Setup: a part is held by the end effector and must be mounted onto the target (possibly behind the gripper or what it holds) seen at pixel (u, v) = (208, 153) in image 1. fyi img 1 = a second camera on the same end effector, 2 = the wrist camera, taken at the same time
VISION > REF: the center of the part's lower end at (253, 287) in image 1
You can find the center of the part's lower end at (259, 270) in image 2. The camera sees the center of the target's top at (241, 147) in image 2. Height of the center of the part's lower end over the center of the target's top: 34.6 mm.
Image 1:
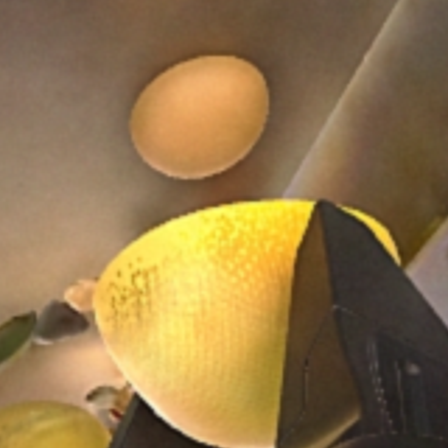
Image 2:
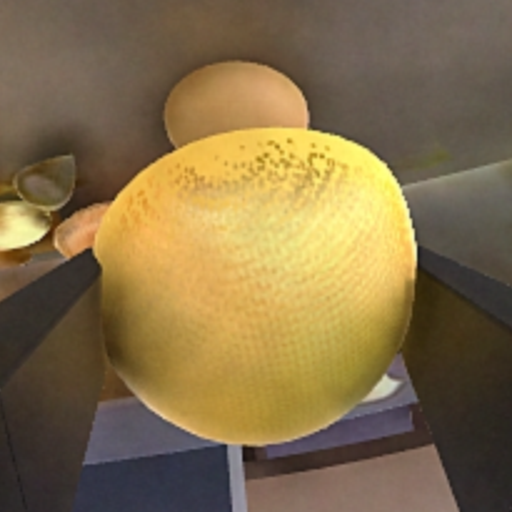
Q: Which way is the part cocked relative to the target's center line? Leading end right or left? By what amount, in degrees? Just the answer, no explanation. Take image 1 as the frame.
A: 1° left
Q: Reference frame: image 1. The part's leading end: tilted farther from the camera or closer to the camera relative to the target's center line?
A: Closer
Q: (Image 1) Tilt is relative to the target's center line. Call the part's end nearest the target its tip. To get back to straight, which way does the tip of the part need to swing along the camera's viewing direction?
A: Away from the camera
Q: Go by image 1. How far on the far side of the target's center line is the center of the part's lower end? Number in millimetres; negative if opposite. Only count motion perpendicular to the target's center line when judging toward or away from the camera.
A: 1.4
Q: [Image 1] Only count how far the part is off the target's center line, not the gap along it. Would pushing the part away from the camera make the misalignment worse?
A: Yes
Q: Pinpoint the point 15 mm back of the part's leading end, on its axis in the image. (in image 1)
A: (272, 357)
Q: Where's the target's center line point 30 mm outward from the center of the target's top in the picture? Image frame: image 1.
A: (237, 266)
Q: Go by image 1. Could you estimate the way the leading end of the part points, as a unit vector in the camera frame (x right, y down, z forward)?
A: [-0.24, -0.84, 0.49]
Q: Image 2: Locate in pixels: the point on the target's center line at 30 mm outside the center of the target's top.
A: (256, 242)
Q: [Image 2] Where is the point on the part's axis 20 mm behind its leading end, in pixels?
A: (267, 365)
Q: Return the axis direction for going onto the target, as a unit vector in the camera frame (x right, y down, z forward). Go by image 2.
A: [-0.05, -0.54, 0.84]
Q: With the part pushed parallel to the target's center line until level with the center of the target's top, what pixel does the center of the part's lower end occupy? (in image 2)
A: (242, 156)
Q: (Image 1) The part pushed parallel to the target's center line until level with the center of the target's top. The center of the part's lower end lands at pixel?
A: (218, 155)
